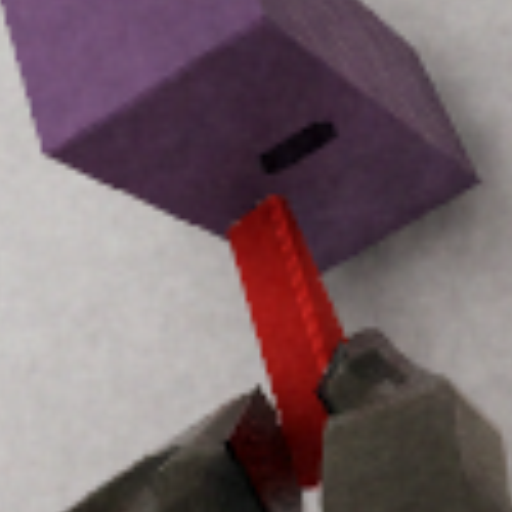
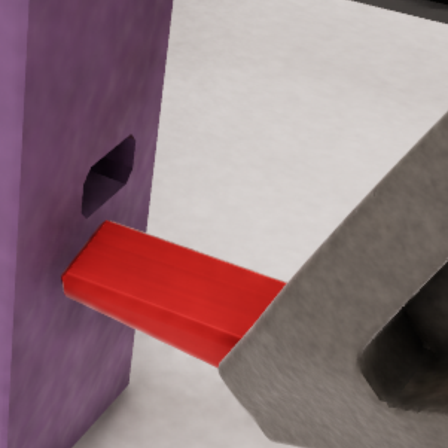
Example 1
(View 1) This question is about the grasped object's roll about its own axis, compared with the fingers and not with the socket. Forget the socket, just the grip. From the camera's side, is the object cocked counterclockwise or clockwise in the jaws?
counterclockwise
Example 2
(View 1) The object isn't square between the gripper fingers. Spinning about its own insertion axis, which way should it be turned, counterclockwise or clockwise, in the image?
clockwise
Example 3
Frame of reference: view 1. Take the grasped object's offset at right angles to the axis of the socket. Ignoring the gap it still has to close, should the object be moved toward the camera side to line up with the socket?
Yes
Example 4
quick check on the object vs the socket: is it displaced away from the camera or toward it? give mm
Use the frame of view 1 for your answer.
away from the camera, 8 mm
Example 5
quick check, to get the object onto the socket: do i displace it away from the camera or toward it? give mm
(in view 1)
toward the camera, 8 mm
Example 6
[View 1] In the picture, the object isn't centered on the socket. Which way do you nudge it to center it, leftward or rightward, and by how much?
Rightward, 10 mm
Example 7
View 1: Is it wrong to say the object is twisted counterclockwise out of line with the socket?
No
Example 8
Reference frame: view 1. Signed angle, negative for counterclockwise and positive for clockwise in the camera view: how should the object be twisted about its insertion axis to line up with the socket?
17°
